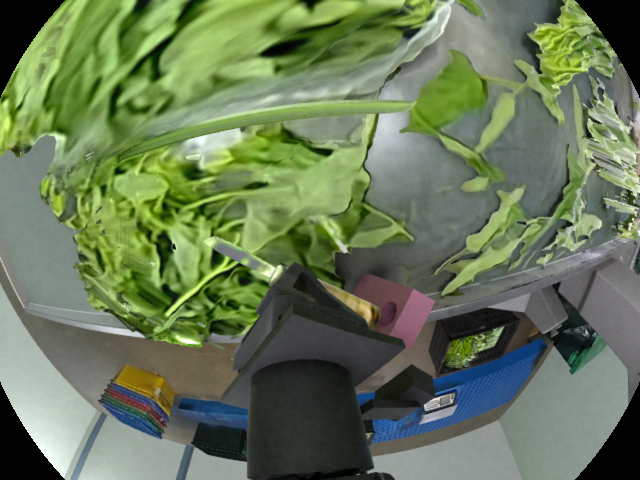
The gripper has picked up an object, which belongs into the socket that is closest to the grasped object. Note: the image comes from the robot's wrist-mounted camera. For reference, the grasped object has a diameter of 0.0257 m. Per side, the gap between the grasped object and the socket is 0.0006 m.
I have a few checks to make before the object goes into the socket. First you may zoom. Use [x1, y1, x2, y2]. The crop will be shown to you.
[300, 240, 440, 380]
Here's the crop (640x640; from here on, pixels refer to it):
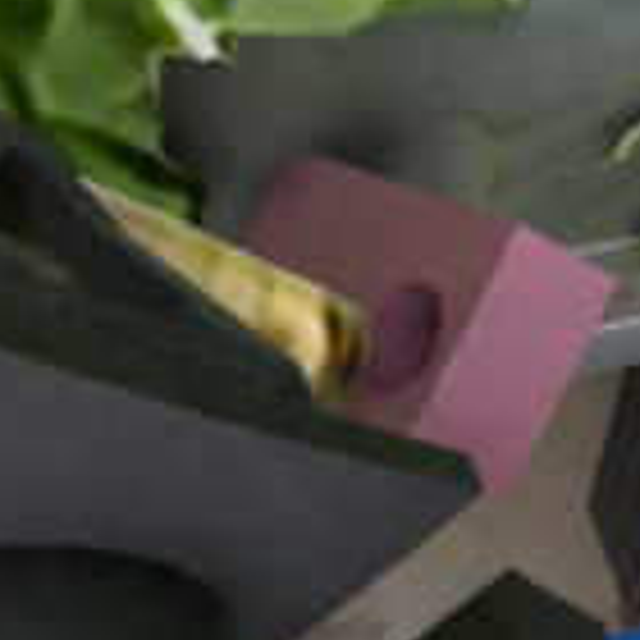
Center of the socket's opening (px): (399, 338)
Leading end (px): (337, 363)
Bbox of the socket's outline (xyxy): [359, 281, 442, 396]
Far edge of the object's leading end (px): (312, 351)
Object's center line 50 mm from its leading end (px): (129, 271)
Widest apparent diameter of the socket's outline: 125 px
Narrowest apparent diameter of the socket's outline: 69 px
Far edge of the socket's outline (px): (368, 325)
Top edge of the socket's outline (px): (426, 281)
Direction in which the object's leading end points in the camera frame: [0.87, 0.46, 0.19]
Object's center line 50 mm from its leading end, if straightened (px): (133, 269)
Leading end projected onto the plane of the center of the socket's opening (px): (391, 387)
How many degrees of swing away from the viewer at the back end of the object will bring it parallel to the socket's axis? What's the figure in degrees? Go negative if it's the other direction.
-1
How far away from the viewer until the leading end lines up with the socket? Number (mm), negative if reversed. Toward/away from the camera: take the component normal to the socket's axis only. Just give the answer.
5.2
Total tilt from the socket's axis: 2°
